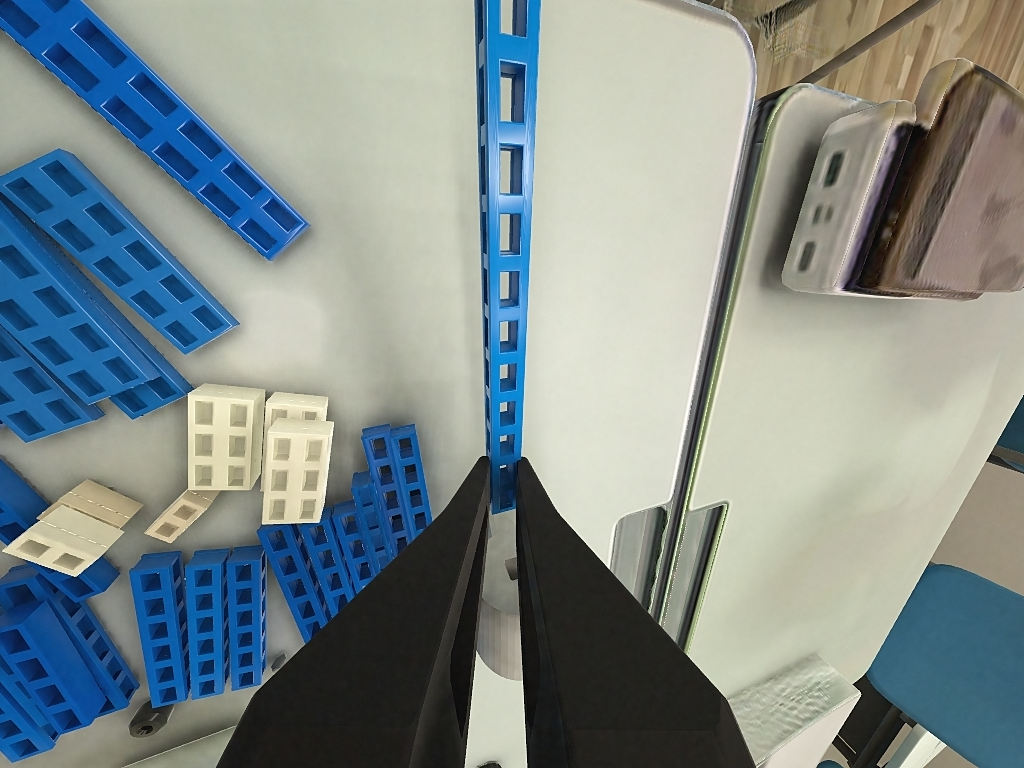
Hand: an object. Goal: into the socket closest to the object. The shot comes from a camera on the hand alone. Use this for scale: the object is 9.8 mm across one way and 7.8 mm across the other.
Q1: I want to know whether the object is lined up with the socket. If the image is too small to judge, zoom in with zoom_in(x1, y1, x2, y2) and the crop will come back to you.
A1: zoom_in(420, 400, 640, 620)
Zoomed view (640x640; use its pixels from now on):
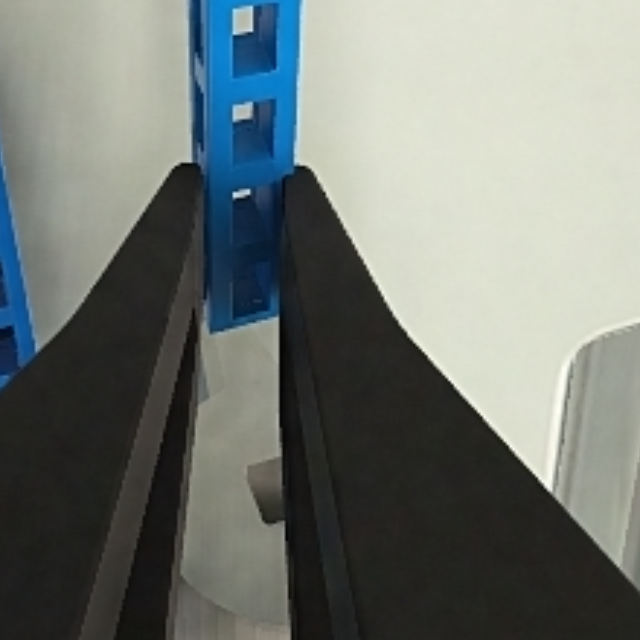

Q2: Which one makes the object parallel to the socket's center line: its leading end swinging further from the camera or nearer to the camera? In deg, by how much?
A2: nearer, 10°

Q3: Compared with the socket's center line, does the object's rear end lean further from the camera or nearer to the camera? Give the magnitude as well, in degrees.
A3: nearer, 10°

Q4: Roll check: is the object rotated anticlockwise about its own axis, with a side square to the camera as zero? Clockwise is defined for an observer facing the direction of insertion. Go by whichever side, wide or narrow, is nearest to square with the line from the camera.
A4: yes

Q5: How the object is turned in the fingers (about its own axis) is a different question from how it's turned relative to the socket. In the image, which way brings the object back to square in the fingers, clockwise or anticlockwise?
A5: clockwise

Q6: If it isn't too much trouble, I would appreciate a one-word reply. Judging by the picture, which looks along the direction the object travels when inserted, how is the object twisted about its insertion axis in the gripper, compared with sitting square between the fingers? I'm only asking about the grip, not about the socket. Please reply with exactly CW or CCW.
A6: CCW

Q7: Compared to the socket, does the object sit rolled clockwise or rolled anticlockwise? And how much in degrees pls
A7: clockwise, 1°
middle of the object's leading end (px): (241, 300)
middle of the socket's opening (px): (293, 484)
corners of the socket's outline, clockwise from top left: (241, 467), (319, 445), (347, 501), (265, 526)
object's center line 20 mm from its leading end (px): (242, 175)
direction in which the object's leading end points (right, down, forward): [-0.02, 0.87, 0.49]
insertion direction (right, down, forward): [-0.01, 0.94, 0.33]
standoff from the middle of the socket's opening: 30 mm
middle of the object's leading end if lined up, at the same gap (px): (299, 299)
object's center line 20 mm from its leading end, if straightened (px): (241, 157)
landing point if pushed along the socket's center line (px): (239, 484)
